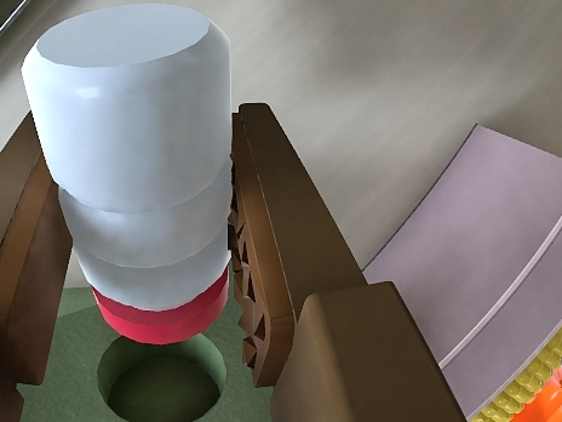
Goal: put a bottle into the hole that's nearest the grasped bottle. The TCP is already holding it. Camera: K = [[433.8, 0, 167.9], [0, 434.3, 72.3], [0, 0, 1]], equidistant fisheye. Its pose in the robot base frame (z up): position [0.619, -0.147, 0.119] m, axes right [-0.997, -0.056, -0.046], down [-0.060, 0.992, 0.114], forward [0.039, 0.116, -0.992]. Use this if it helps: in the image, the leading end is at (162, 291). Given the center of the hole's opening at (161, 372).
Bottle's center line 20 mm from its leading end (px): (148, 204)
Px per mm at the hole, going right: 5.5
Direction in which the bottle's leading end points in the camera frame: [0.09, 0.90, 0.43]
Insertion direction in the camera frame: [0.03, 0.92, 0.38]
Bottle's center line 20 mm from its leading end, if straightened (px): (156, 198)
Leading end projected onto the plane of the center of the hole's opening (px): (167, 349)

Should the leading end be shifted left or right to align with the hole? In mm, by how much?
1.5 mm left

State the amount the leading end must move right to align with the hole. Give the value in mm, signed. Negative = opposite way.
-1.5

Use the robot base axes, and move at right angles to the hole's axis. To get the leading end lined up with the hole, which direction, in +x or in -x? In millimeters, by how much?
0.7 mm +x

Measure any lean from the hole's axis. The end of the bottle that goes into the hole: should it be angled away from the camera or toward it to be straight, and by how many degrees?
Toward the camera, 3°

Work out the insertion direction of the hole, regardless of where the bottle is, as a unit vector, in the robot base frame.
[-0.07, 0.96, -0.28]

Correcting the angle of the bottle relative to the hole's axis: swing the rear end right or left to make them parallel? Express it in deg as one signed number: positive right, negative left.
3

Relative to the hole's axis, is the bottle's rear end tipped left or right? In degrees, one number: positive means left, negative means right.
3

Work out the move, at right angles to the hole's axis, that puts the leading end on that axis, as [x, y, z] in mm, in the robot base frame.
[0.7, 1.5, 5.1]

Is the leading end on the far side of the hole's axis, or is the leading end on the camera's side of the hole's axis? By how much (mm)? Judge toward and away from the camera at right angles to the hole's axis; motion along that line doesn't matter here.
5.2 mm to the far side

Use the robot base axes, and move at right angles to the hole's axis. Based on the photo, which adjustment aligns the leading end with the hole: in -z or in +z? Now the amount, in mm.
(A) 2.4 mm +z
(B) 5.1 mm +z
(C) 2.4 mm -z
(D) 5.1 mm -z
B
